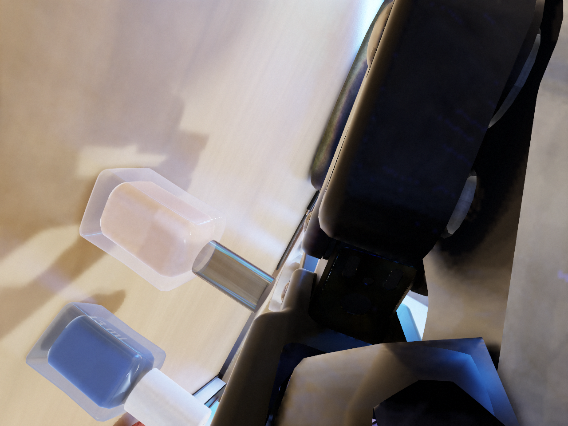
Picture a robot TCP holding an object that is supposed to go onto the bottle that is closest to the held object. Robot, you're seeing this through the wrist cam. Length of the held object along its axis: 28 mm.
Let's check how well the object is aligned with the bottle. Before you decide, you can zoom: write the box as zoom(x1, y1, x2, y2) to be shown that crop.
zoom(200, 230, 310, 340)
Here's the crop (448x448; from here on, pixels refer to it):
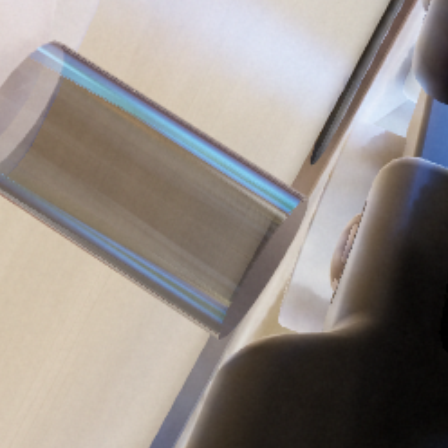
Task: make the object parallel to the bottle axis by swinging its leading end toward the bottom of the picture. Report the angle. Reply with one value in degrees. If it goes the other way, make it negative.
-10
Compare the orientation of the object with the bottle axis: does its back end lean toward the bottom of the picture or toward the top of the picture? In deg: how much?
Up, 10°
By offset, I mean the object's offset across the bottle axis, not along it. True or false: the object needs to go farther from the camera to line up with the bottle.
True
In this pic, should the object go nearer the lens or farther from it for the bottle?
Farther
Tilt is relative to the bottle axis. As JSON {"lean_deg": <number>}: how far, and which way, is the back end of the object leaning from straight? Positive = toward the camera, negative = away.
{"lean_deg": -2}
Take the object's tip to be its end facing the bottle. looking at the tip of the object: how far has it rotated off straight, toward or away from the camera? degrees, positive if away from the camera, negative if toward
-2°
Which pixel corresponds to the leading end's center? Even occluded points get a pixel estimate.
(319, 220)
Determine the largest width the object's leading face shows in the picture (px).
221 px
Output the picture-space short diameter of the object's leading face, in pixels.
17 px
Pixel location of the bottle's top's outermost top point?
(309, 197)
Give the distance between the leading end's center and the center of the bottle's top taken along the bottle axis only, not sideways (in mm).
2.0 mm
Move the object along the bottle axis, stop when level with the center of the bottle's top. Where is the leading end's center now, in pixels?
(297, 206)
